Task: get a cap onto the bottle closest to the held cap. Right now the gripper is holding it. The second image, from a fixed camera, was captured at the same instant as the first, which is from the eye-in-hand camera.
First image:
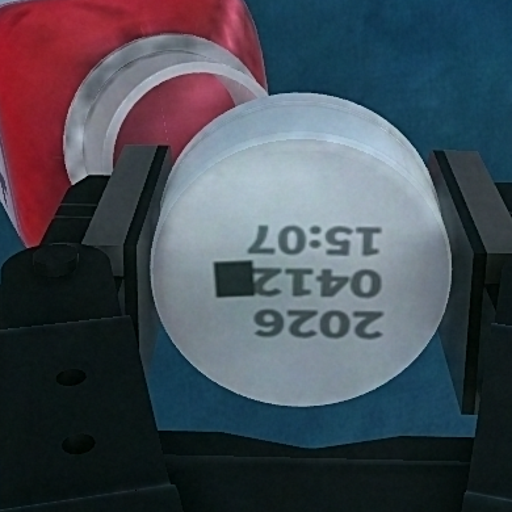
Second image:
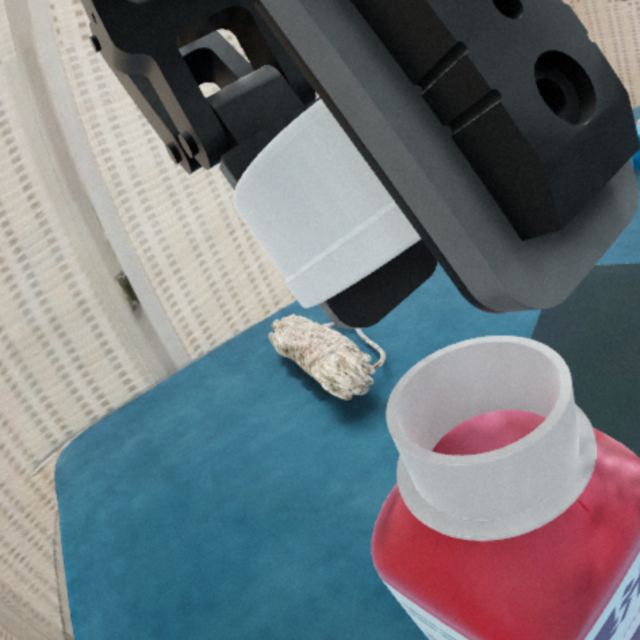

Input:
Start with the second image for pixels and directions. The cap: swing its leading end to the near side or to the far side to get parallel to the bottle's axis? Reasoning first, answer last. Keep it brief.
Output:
If it were straight, the cap would be seen about 71° from end-on
It's seen about 86° from end-on
Its tail end leans 86 - 71 = 15° to the far side, so its leading end points to the near side
Final answer: far side

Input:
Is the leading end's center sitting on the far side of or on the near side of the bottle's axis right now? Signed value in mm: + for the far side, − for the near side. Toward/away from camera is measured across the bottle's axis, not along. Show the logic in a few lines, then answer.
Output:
The second image: leading end at (425, 216), bottle at (476, 391)
The first image: leading end at (299, 224), bottle at (197, 157)
Let g be the gap along the axis, d the offset away from the second image's camera, and s the offset to the right in the second image
s ≈ -0.1 mm
In the second image it looks 23.9 mm out along the axis: 0.77 g + 0.64 d = 23.9
In the first image it looks 17.6 mm out along the axis: 0.36 g - 0.93 d - 0.07 s = 17.6
Solving: g = 35.4 mm, d = -5.2 mm
Final answer: -5.2

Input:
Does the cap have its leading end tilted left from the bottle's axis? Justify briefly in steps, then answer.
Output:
Leading end at (425, 216)
10 mm back along its center line: (381, 156)
If it were straight, that would be at (404, 146)
The difference has a component of 25.2 px left
At about 7.65 px/mm, that's 25.2 / 7.65 = 3.3 mm
Its tail end leans asin(3.3 / 10) = 19° that way, so its leading end points right
Final answer: no
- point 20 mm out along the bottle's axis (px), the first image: (235, 183)
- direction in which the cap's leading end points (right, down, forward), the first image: [0.02, -0.28, 0.96]
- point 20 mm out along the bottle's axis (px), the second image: (449, 296)
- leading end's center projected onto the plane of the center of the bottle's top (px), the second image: (481, 409)
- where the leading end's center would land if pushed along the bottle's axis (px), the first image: (220, 171)

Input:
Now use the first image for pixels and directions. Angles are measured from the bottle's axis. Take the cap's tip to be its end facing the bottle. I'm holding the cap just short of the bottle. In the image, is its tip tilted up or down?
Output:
Up

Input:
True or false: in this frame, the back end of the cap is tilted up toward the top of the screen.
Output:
False

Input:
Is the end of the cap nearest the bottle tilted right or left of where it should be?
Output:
right

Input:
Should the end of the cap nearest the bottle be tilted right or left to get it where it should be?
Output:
left

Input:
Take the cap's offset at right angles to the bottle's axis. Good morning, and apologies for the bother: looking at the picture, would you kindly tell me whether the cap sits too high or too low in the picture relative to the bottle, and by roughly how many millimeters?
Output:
Too low, by 2.8 mm
